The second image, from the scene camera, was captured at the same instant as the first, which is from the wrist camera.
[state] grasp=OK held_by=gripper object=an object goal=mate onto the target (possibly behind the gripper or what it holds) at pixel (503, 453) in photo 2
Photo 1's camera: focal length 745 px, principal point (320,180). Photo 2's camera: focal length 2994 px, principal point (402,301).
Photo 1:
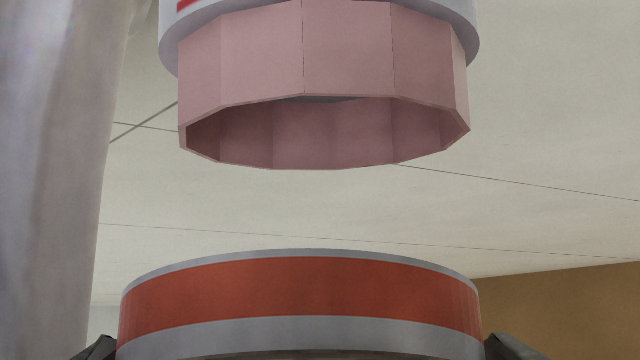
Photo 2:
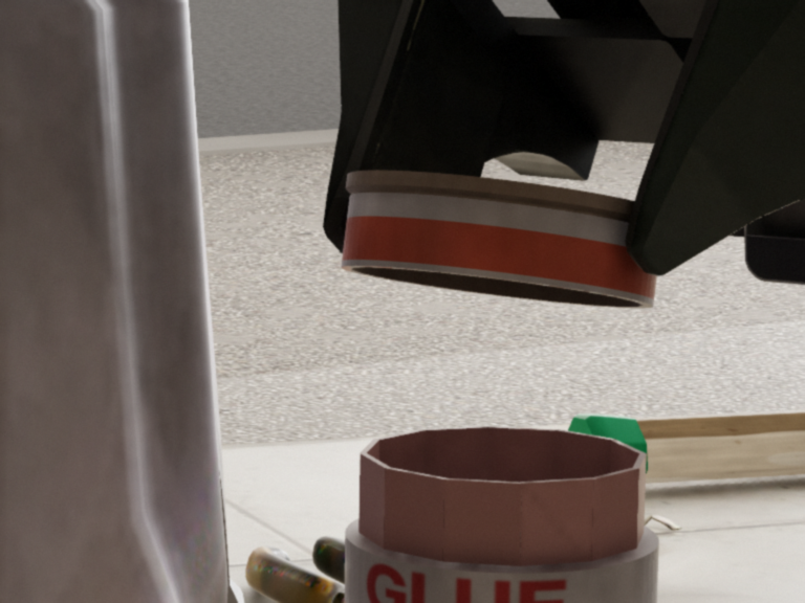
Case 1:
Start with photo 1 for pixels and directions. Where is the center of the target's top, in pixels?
(322,139)

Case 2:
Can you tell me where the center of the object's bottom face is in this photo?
(301,306)

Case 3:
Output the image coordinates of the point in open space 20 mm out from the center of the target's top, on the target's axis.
(325,233)

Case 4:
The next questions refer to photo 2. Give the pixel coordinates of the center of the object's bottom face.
(496,287)

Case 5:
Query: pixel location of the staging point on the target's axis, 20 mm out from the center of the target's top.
(506,360)

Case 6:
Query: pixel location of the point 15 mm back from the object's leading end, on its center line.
(505,218)

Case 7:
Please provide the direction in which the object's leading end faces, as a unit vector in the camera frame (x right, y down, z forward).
[-0.13, 0.99, -0.05]

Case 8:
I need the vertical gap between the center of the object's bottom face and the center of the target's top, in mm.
34.8 mm

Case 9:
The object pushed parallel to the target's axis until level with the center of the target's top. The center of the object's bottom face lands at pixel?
(492,446)

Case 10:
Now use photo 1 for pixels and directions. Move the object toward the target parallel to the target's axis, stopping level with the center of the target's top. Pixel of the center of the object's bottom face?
(296,134)

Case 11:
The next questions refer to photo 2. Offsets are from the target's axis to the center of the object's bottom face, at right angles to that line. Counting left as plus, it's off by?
2.4 mm

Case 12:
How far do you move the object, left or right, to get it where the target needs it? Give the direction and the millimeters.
2.4 mm right

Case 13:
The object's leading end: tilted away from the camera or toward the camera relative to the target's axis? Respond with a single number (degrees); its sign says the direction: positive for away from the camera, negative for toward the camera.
-11

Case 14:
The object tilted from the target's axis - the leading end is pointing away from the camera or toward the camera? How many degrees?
Toward, 11 degrees

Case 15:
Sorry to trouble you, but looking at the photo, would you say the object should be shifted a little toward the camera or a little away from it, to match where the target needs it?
toward

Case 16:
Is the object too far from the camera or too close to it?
Too far from the camera, by 6.6 mm.

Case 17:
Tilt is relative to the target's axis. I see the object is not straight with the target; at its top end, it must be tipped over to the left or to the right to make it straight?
It must be tipped to the left.

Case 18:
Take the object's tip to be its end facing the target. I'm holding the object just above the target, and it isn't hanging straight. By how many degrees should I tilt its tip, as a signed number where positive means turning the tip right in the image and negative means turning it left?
6°
